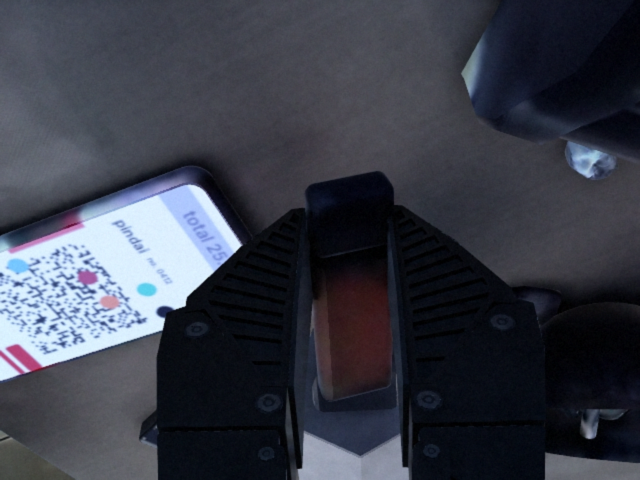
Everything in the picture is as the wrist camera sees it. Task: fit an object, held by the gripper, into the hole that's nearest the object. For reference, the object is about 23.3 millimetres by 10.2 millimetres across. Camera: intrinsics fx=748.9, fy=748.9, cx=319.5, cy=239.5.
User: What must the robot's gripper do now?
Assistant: Twist the object 14.4° clockwise, as seen from its back end. Then push it straight in.
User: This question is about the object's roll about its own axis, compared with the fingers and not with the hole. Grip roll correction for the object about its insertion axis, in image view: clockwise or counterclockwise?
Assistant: clockwise
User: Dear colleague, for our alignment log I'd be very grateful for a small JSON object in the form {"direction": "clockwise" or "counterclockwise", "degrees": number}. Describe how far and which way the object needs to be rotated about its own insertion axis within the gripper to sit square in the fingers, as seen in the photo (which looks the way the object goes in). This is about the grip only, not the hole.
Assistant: {"direction": "clockwise", "degrees": 16.0}
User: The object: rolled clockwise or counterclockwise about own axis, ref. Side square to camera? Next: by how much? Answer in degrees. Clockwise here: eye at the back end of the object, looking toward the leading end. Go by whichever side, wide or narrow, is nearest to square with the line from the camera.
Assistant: 15.5° counterclockwise
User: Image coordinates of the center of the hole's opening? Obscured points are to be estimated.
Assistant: (356,390)
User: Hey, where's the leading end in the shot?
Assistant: (355,386)
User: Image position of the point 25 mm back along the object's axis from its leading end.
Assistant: (353,334)
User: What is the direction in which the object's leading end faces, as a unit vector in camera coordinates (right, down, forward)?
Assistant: [0.05, 0.75, 0.66]
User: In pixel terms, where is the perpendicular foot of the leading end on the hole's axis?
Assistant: (356,387)
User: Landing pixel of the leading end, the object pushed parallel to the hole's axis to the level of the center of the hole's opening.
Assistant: (355,390)
